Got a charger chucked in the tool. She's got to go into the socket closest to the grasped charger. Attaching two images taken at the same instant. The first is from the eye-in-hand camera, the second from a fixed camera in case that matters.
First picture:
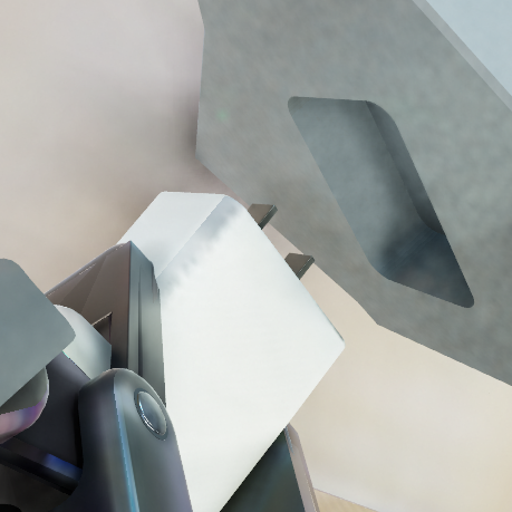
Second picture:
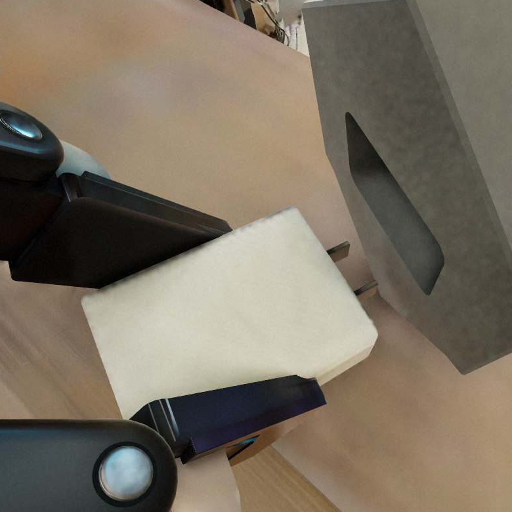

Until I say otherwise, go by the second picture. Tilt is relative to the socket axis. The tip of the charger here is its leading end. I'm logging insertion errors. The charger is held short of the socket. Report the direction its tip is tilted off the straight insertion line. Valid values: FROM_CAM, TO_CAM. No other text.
FROM_CAM
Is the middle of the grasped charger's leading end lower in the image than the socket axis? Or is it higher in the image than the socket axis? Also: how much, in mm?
lower, 10 mm
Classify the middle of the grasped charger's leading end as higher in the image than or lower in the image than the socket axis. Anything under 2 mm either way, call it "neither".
lower
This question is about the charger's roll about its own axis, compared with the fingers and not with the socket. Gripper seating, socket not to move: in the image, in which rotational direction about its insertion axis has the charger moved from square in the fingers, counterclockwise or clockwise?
Clockwise
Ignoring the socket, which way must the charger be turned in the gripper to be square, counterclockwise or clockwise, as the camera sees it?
It must be turned counterclockwise in the gripper.
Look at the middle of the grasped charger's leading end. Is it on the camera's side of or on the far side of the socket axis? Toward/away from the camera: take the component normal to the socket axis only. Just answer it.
far side
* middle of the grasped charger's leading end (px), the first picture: (284, 231)
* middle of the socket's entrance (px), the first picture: (380, 203)
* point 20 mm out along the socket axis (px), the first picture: (285, 288)
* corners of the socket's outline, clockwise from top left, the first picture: (279, 94), (386, 102), (481, 314), (375, 274)
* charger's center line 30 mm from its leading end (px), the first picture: (179, 363)
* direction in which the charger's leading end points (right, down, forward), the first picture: [0.62, -0.76, 0.18]
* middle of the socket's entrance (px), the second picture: (388, 207)
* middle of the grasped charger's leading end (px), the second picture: (361, 267)
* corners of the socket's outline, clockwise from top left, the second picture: (344, 103), (448, 256), (427, 300), (350, 176)
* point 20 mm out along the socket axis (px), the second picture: (304, 247)
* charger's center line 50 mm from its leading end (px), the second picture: (164, 370)
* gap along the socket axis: 9 mm
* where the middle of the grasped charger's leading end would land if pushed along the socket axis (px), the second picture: (390, 252)
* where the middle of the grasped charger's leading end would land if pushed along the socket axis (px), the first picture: (319, 200)
